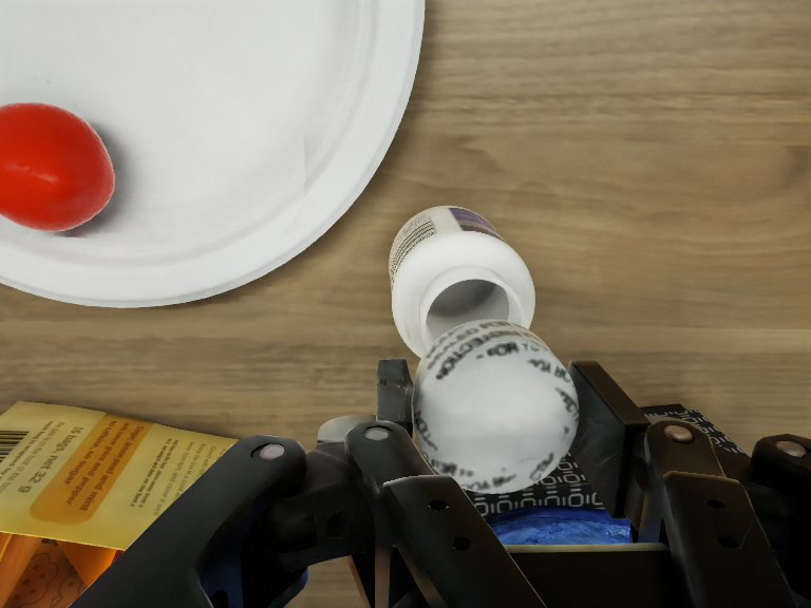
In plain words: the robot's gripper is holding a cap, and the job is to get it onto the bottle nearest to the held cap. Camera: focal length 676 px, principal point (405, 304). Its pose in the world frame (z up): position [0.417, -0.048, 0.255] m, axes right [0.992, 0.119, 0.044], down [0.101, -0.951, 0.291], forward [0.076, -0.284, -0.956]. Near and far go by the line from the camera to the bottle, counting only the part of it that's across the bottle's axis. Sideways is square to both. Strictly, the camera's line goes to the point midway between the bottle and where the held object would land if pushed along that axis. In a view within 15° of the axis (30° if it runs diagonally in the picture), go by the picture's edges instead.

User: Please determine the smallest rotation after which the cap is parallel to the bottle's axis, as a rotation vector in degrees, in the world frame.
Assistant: [2, -1, 0]

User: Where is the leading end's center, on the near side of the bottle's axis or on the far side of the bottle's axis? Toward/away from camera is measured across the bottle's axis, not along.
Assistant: Far side

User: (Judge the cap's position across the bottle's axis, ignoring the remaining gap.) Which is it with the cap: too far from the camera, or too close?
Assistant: Too far from the camera, 6.4 mm.

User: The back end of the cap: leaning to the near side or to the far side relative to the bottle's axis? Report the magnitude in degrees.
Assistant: 1.0 degrees to the near side

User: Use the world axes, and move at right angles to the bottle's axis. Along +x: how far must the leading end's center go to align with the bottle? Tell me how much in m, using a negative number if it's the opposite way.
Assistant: -0.0004
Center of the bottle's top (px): (473, 325)
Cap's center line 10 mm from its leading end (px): (494, 406)
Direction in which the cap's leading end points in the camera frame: [-0.06, -0.27, 0.96]
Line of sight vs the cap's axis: 24.9 degrees
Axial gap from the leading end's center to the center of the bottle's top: 0.0295 m
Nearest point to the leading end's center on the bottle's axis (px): (489, 363)
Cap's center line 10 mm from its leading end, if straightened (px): (493, 407)
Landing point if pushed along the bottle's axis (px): (470, 348)
